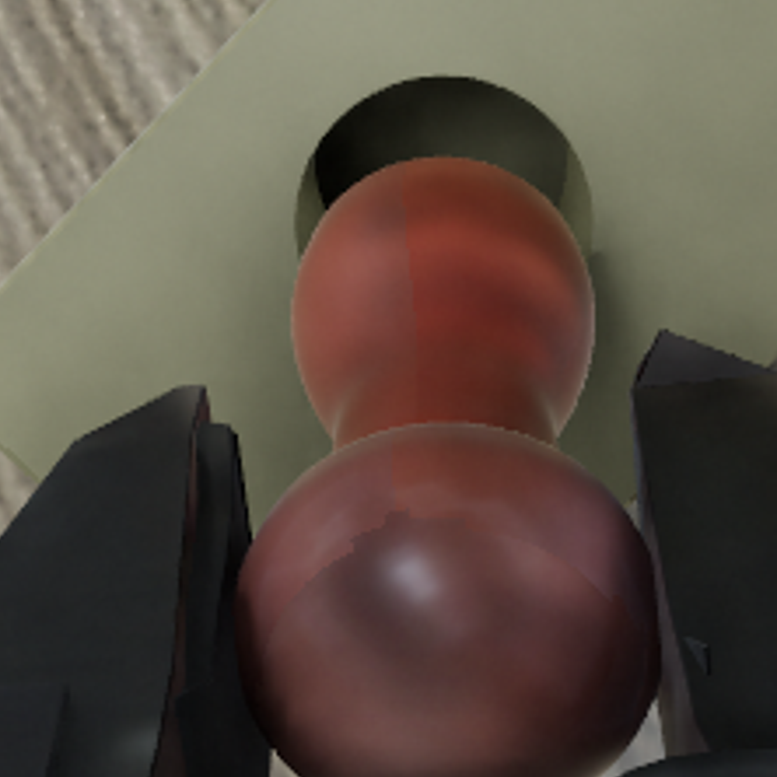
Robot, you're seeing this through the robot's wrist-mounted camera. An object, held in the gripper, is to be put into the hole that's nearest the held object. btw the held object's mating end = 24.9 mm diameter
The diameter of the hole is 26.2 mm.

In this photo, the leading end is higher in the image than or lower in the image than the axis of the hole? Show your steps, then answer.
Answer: Leading end at (442,279), hole at (444,223)
Gap along the axis ≈ 6.2 mm
Pushed straight in, it lands at (441,264)
Its miss has a component of 40.5 px toward the bottom of the picture
Scale that way ≈ 11.18 px/mm
Offset = 40.5 / 11.18 = 3.6 mm
=> Lower

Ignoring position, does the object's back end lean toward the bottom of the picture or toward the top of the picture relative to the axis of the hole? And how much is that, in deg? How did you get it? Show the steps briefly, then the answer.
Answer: Leading end at (442,279)
50 mm back along its center line: (448,658)
If it were straight, that would be at (449,459)
The difference has a component of 209.5 px toward the bottom of the picture
At about 15.53 px/mm, that's 209.5 / 15.53 = 13.5 mm
Its back end leans asin(13.5 / 50) = 16° that way, so its leading end points toward the top of the picture
=> Down, 16 deg

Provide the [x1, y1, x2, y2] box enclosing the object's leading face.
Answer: [301, 151, 583, 401]

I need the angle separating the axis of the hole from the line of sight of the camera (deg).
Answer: 11 deg
